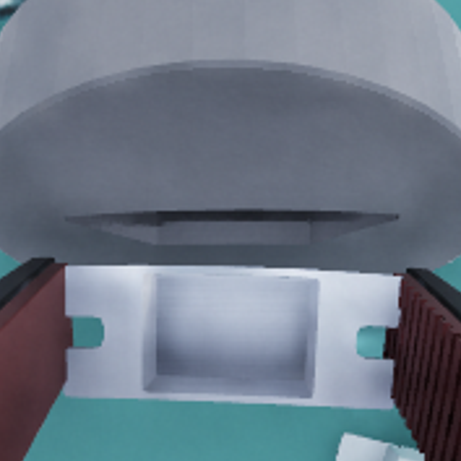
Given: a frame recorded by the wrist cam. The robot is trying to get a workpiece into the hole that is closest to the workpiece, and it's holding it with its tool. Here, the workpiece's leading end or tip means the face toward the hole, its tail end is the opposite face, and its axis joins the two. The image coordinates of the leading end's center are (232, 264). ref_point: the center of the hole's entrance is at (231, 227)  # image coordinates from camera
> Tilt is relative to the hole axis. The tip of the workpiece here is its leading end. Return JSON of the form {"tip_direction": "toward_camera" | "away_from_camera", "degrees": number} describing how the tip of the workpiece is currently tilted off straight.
{"tip_direction": "toward_camera", "degrees": 25}

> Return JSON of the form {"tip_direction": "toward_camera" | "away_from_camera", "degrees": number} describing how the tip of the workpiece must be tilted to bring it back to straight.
{"tip_direction": "away_from_camera", "degrees": 25}

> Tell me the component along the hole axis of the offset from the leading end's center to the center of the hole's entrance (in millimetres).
8.5

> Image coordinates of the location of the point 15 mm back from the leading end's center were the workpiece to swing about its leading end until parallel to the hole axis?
(231, 341)

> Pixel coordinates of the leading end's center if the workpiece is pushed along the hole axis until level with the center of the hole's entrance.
(232, 223)
